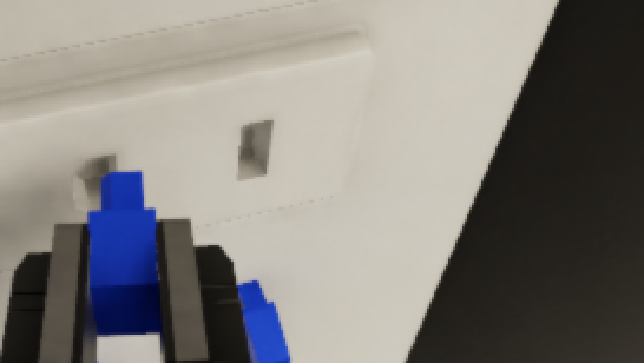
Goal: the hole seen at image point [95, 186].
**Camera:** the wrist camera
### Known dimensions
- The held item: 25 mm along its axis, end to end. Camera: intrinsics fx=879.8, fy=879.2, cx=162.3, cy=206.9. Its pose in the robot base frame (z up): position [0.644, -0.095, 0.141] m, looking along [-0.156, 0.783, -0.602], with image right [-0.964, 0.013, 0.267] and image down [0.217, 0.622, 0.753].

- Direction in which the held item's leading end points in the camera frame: [-0.04, -0.84, 0.54]

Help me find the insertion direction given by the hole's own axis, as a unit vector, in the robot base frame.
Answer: [0.00, 0.00, -1.00]

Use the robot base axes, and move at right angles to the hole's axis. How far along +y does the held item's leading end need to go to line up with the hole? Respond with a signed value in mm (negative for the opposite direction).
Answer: +16

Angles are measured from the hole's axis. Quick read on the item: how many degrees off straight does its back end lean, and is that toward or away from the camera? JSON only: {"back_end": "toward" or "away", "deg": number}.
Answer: {"back_end": "away", "deg": 4}

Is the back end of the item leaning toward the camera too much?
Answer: No

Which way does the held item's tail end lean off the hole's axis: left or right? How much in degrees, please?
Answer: Left, 14°

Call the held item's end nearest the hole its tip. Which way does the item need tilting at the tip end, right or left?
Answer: Left
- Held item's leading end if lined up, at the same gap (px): (113, 246)
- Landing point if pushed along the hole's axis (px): (104, 135)

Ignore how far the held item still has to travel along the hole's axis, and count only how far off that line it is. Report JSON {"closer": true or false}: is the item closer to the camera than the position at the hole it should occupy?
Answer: {"closer": true}

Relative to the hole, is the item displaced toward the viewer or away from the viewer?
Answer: Toward the viewer

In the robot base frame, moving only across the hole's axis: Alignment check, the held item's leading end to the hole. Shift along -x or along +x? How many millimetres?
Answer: +x, 3 mm
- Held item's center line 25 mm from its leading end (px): (126, 309)
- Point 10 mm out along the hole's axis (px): (106, 220)

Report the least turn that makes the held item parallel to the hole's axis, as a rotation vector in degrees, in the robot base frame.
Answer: [6, -13, 0]
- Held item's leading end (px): (123, 195)

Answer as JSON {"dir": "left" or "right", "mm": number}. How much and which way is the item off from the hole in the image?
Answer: {"dir": "right", "mm": 5}

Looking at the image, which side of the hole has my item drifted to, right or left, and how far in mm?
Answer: Right, 5 mm
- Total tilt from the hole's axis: 14°
